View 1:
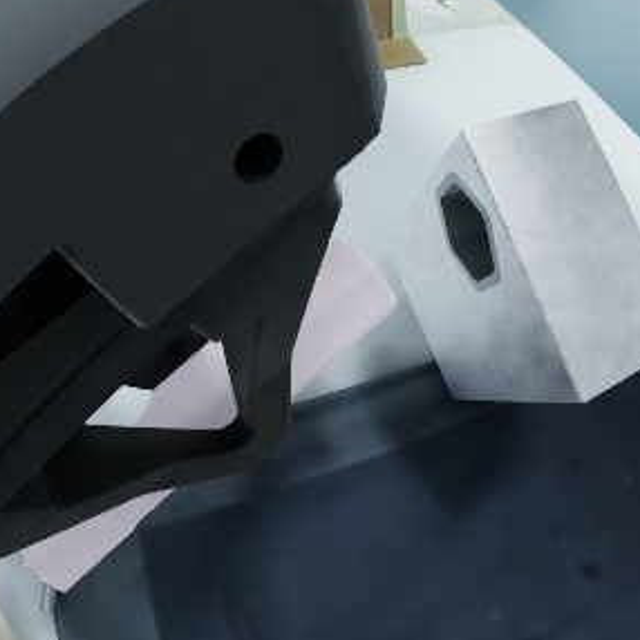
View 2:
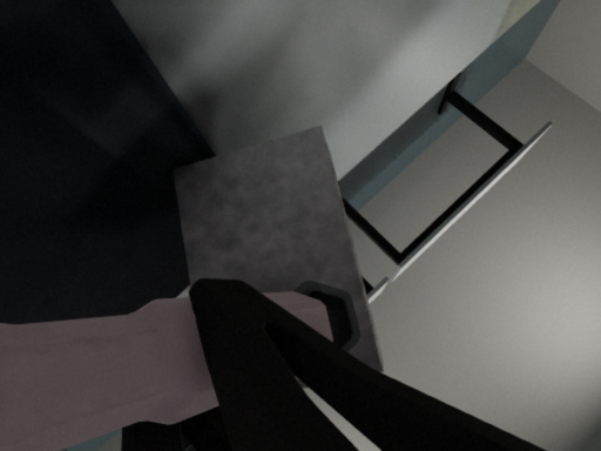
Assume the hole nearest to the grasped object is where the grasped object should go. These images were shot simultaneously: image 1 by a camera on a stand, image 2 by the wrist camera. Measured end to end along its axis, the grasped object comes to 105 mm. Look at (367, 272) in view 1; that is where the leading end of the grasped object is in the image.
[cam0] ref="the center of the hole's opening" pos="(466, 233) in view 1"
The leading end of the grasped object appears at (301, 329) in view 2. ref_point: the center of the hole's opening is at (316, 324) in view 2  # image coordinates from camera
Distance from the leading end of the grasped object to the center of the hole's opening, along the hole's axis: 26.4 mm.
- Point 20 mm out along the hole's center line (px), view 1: (391, 261)
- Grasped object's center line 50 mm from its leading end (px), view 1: (199, 416)
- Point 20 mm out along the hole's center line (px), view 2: (306, 326)
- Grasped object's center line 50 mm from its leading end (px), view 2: (176, 356)
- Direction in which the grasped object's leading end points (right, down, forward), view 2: [0.48, 0.11, 0.87]
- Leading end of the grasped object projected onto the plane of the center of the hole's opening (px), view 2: (315, 326)
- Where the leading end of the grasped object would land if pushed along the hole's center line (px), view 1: (467, 234)
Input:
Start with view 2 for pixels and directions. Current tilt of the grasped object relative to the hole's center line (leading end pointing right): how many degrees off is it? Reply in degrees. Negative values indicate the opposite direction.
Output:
18
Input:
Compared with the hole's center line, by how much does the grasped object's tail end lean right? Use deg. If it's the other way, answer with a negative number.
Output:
-18
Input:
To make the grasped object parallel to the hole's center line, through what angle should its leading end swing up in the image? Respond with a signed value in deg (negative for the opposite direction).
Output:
-4
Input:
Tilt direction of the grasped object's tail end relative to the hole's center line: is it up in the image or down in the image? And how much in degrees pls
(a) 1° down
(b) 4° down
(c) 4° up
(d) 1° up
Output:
b
